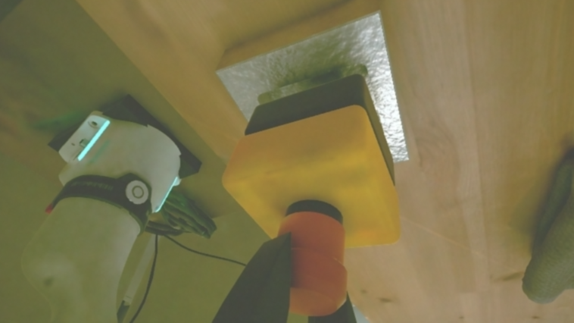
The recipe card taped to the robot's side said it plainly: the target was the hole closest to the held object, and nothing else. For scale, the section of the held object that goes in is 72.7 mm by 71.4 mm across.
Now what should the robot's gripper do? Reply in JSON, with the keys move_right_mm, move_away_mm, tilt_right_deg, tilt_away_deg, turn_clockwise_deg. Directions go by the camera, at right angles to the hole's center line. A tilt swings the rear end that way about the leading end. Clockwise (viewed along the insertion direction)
{"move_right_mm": -0.8, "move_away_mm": 11.3, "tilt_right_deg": 6, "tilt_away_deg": 2, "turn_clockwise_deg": 4}
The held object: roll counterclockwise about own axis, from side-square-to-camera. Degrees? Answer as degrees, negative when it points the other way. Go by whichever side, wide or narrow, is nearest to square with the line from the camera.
29
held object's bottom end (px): (325, 133)
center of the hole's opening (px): (324, 123)
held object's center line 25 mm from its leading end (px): (321, 159)
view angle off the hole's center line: 40°
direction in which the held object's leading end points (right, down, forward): [0.19, -0.69, 0.69]
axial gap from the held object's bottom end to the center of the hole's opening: 24.2 mm
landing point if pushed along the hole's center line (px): (326, 110)
